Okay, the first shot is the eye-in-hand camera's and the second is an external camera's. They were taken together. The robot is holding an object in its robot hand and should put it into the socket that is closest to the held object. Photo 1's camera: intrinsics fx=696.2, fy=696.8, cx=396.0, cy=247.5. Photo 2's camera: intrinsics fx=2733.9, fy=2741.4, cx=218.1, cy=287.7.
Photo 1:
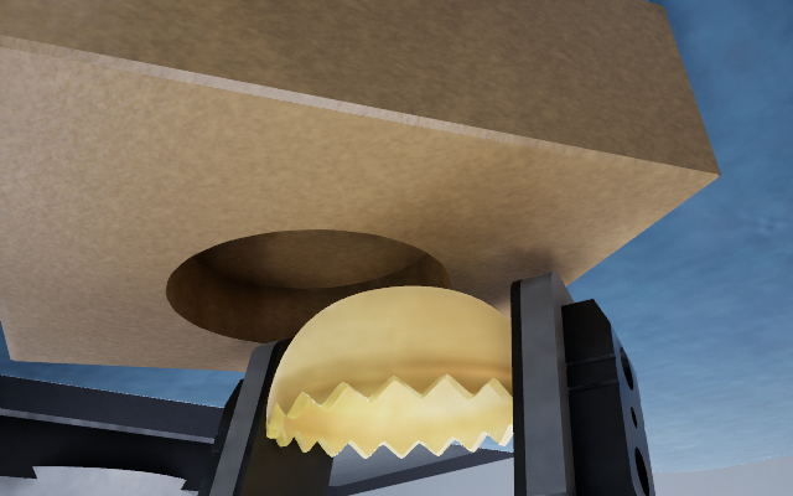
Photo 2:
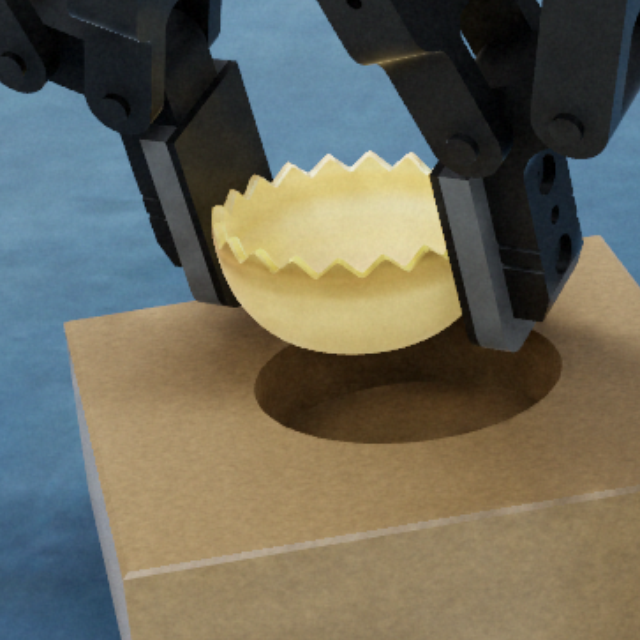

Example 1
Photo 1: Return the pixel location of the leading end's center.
(403, 311)
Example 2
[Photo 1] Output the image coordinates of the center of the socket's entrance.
(312, 297)
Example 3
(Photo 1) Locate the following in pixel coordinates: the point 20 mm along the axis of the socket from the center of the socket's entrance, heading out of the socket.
(313, 409)
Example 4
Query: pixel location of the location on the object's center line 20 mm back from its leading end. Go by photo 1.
(409, 424)
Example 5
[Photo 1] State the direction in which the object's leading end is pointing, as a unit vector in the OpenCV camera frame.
[-0.04, -0.89, 0.45]
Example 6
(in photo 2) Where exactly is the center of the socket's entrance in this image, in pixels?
(407, 374)
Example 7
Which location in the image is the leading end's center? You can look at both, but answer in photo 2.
(363, 324)
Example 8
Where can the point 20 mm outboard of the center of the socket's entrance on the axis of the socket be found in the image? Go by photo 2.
(395, 258)
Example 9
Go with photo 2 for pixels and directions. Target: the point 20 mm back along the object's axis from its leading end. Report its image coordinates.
(355, 211)
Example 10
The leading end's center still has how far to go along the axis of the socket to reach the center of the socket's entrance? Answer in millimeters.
2.9 mm
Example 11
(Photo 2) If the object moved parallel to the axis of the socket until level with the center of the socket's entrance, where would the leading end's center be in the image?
(365, 339)
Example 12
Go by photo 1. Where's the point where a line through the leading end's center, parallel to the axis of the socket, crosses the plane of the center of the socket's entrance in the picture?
(402, 296)
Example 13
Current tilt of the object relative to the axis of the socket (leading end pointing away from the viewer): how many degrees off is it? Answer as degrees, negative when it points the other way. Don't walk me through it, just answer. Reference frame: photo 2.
1.0
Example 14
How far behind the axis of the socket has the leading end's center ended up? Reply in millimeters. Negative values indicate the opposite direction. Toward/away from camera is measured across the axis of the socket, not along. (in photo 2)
15.0
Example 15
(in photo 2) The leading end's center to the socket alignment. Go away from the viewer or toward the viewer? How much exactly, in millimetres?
toward, 15.0 mm
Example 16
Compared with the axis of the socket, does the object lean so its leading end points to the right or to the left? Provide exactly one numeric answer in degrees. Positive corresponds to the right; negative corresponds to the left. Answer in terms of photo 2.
-1.5
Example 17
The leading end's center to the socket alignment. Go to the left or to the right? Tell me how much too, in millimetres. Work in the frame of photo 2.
right, 6.2 mm
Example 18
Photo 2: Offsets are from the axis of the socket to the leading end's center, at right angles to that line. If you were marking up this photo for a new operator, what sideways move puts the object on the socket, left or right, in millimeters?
Right, 6.2 mm
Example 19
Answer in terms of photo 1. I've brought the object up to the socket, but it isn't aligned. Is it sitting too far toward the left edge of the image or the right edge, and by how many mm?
The right edge, 16.1 mm
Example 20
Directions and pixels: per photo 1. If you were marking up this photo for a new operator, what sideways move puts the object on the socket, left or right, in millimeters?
Left, 16.1 mm
